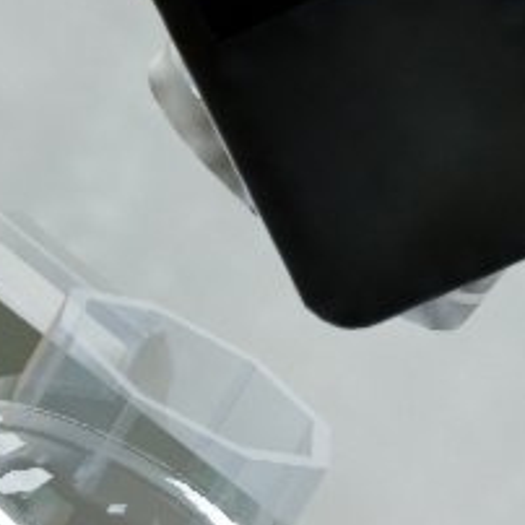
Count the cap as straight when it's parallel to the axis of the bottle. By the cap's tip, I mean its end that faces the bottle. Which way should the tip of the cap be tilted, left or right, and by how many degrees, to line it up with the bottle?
Right, 9.1 degrees
